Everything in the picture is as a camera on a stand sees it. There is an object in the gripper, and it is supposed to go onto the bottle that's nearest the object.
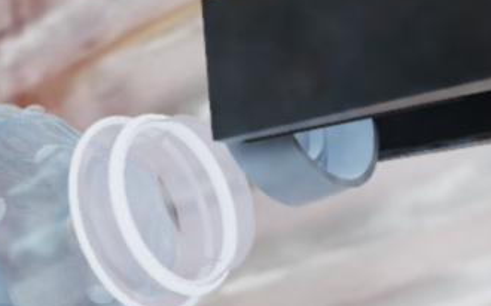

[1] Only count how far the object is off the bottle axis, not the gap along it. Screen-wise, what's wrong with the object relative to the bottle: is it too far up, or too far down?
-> It's too far up on the screen.

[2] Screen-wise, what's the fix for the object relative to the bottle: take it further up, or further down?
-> Take it further down on the screen.

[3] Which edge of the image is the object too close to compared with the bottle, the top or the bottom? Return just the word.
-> top

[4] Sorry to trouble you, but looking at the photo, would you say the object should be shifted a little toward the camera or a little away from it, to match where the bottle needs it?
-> toward

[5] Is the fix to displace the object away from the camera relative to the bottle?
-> No

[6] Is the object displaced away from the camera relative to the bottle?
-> Yes
